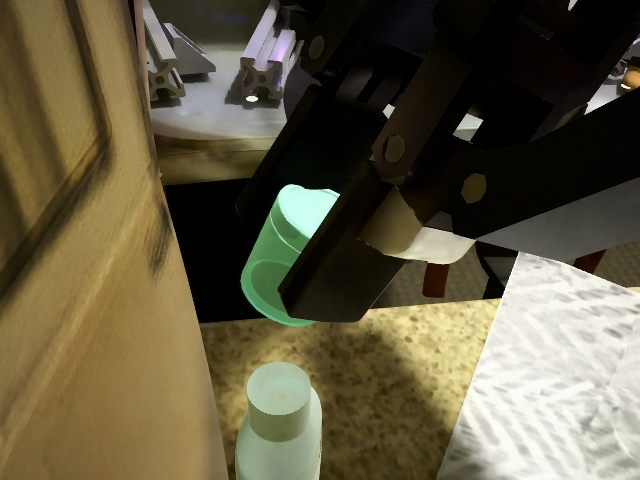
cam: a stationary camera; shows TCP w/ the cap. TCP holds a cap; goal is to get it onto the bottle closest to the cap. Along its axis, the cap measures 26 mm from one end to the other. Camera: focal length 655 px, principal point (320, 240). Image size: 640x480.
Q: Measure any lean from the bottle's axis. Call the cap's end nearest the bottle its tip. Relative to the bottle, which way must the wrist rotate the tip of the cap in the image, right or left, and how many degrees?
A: Right, 21 degrees

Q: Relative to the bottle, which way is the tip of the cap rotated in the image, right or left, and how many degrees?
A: Left, 21 degrees

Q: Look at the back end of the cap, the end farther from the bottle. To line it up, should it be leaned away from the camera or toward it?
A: Toward it

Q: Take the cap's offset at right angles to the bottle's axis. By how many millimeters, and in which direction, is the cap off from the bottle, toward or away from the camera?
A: 4 mm away from the camera

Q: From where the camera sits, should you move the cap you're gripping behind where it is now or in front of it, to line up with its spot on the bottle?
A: In front

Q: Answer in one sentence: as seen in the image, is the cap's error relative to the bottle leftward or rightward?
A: Its error is rightward.

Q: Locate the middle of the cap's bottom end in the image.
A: (283, 292)

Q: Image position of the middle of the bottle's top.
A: (279, 387)

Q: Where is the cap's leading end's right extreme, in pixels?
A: (326, 303)

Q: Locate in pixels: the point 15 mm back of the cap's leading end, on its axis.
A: (307, 247)

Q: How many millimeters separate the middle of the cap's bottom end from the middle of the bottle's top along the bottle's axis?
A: 33 mm

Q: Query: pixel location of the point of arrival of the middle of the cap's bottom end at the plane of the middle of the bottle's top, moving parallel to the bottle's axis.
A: (282, 374)
